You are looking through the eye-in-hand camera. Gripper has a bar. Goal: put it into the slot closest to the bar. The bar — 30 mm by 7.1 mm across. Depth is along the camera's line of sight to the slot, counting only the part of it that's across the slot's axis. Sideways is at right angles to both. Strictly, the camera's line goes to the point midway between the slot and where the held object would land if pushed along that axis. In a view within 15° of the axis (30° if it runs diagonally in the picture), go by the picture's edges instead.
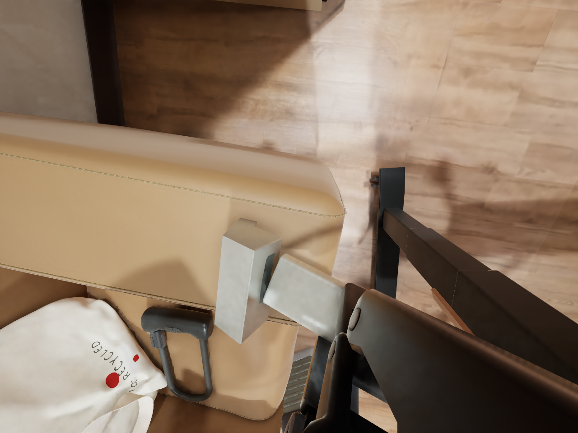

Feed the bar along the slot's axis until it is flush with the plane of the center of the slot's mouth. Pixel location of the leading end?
(268, 275)
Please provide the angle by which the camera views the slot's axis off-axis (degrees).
64°
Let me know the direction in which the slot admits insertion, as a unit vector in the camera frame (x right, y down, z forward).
[-0.83, -0.30, 0.47]
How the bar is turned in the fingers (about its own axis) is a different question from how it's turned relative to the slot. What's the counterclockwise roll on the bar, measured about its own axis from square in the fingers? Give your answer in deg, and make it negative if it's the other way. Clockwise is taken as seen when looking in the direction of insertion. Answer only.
-8
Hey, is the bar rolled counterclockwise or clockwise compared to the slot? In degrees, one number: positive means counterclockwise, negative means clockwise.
-10
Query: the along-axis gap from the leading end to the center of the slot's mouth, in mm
3.0 mm
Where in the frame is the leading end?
(272, 277)
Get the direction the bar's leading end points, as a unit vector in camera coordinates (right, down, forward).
[-0.88, -0.41, 0.24]
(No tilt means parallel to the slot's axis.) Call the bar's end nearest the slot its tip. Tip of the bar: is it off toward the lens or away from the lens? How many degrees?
Toward the lens, 15°
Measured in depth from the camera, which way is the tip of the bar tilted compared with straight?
Toward the camera
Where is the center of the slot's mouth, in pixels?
(266, 279)
